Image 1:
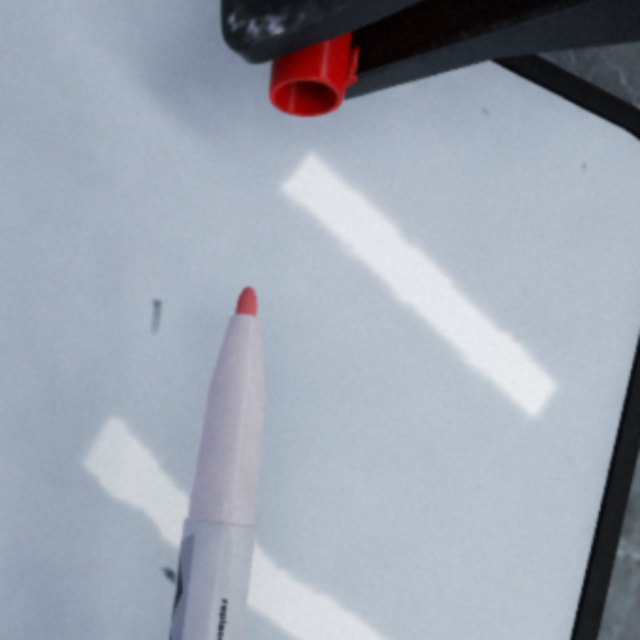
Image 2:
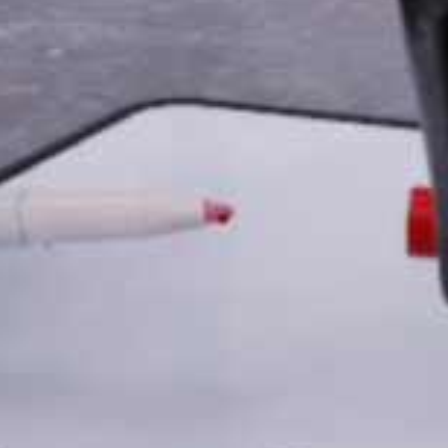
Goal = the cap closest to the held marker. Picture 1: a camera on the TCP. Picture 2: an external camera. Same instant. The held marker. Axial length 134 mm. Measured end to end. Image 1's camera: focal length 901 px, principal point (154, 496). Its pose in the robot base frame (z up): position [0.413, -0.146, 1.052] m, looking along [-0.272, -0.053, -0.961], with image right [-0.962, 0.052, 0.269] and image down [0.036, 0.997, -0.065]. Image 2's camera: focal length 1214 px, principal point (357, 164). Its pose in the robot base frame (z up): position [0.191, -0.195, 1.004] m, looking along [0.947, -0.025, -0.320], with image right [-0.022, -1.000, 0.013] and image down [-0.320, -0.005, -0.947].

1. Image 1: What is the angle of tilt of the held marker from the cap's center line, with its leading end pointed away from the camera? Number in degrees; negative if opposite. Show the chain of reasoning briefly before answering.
If it were straight, the held marker would be seen about 72° from end-on
It's seen about 76° from end-on
Its tail end leans 76 - 72 = 4° further from the camera, so its leading end points nearer to the camera
=> -4
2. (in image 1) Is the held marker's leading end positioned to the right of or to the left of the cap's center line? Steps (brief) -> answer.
Leading end at (249, 287), cap at (305, 98)
Gap along the axis ≈ 27.8 mm
Pushed straight in, it lands at (270, 96)
Its miss has a component of 35.4 px to the left
Scale that way ≈ 7.16 px/mm
Offset = 35.4 / 7.16 = 4.9 mm
=> Left
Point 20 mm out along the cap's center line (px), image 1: (291, 235)
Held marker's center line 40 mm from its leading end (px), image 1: (213, 574)
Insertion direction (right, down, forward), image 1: [0.12, -0.99, 0.08]
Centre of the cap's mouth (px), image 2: (410, 221)
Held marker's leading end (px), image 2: (233, 212)
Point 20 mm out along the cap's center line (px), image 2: (276, 214)
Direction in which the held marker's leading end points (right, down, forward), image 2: [0.99, -0.03, -0.15]
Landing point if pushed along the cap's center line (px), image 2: (413, 221)
